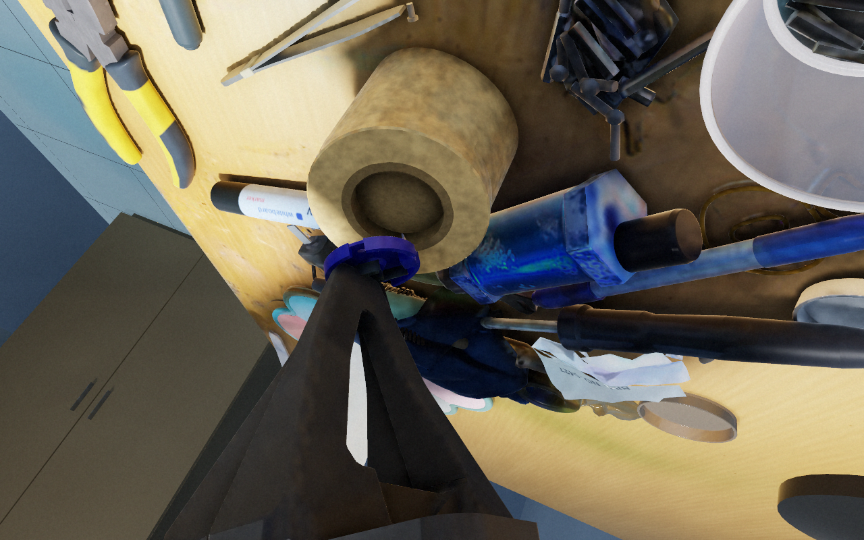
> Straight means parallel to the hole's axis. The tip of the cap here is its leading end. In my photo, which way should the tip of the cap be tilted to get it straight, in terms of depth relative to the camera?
Away from the camera
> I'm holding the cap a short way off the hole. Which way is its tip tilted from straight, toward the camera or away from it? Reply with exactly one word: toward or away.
toward
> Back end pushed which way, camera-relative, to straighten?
Toward the camera.
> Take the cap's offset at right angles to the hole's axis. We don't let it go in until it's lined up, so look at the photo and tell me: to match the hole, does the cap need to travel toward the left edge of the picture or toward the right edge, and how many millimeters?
Toward the right edge, 4.9 mm
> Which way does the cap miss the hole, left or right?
left
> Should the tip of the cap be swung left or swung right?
It should be swung right.
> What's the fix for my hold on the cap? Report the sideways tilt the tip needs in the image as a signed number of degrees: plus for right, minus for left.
24°
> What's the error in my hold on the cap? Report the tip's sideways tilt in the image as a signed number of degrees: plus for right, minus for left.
-24°
